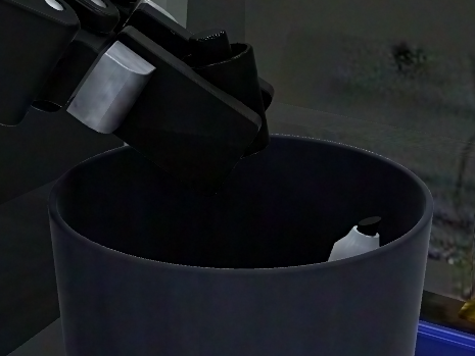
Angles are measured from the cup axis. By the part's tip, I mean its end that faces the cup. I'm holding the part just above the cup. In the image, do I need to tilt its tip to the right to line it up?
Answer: No
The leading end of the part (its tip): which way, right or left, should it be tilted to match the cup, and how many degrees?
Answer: Left, 14°
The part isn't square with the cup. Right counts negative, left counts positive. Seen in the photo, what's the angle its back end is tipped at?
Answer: 14°
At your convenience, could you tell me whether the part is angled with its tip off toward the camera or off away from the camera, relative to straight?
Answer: Toward
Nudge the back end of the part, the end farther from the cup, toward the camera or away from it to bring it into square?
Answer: Toward the camera
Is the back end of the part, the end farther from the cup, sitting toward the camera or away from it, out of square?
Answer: Away from it
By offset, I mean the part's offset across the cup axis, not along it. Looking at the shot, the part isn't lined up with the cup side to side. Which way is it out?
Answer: Left
